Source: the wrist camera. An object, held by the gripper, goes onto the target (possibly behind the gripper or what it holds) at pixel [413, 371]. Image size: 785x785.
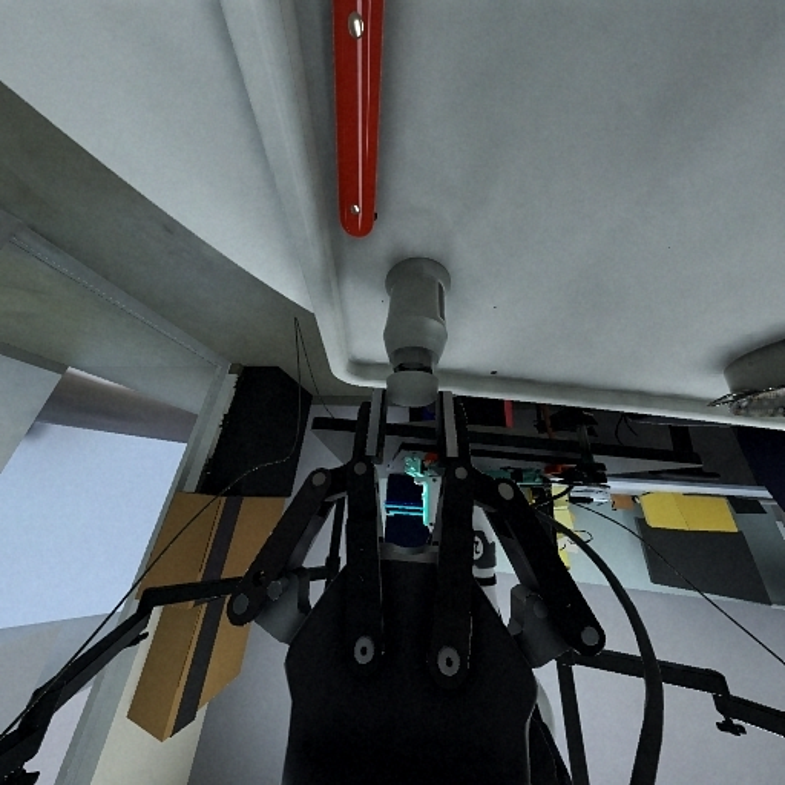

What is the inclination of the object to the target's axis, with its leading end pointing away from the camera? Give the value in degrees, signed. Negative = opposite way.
0
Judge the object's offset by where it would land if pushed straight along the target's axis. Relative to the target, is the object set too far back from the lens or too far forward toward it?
Too far forward toward the lens, 3.2 mm.
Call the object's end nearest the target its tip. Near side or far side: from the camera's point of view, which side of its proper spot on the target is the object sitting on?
Near side
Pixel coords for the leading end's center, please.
(412, 382)
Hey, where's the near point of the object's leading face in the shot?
(412, 370)
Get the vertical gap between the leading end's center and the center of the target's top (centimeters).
0.85 cm
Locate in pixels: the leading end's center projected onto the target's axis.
(412, 385)
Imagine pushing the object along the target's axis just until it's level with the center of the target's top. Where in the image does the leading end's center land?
(413, 369)
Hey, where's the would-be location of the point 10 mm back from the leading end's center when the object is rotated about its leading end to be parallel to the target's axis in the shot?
(411, 399)
